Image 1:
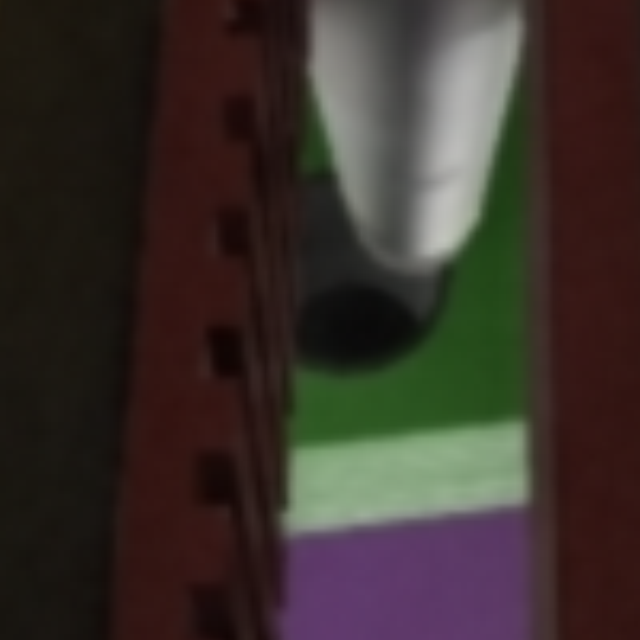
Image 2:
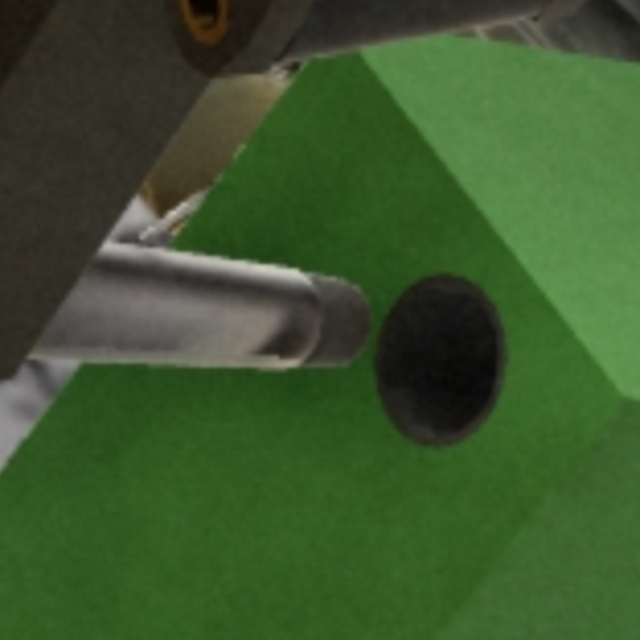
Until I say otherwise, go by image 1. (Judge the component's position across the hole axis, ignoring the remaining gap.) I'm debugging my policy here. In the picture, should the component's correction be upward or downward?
Downward

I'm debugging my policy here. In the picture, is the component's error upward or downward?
Upward

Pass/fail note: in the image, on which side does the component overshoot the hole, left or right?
Right
